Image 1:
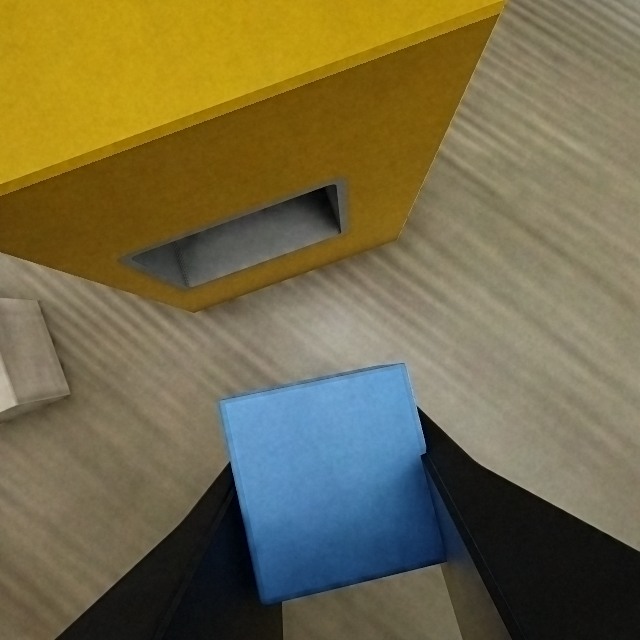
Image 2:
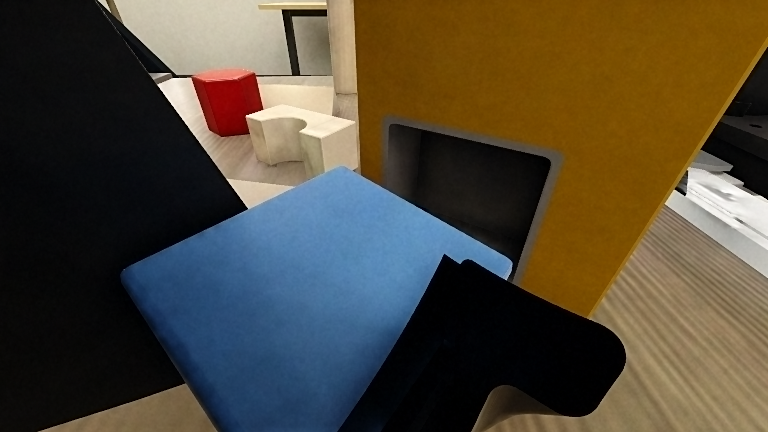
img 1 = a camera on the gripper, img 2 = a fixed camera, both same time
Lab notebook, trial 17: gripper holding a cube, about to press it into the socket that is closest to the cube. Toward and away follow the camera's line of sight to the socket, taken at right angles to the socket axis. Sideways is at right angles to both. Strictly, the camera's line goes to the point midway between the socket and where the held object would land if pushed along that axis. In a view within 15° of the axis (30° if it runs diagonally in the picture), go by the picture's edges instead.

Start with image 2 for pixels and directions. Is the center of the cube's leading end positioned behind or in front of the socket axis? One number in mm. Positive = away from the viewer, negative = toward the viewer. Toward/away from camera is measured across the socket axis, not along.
-4.3
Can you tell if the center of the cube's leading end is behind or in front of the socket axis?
in front
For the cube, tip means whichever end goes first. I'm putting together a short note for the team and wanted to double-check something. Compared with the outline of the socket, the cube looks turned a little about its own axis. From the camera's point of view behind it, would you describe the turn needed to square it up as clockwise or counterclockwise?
Counterclockwise
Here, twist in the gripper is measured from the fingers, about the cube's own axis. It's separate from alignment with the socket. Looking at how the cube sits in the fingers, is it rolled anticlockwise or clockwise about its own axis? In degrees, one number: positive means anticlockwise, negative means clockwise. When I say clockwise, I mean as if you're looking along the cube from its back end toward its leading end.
-9
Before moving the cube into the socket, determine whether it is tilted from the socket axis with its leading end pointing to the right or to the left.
right
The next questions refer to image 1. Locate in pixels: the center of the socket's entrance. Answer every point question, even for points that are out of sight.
(252, 243)
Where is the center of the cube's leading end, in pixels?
(310, 379)
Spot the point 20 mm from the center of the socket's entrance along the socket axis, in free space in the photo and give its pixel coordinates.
(286, 342)
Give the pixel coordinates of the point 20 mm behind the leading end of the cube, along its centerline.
(333, 492)
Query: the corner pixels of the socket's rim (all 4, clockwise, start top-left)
(126, 258), (340, 181), (340, 233), (190, 288)
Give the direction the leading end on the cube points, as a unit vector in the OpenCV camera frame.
[-0.20, -0.98, 0.10]
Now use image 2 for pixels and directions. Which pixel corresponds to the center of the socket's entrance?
(451, 205)
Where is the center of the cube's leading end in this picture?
(402, 271)
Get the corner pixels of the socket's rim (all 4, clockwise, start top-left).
(387, 121), (557, 159), (510, 284), (386, 234)
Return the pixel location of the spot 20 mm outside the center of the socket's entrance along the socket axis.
(411, 254)
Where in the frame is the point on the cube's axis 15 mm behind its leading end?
(333, 332)
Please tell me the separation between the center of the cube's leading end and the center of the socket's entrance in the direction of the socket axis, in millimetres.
27.9
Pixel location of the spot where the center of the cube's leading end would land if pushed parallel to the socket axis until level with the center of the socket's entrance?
(462, 195)
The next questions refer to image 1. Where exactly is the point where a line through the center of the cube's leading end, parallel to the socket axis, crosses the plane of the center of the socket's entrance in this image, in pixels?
(260, 235)
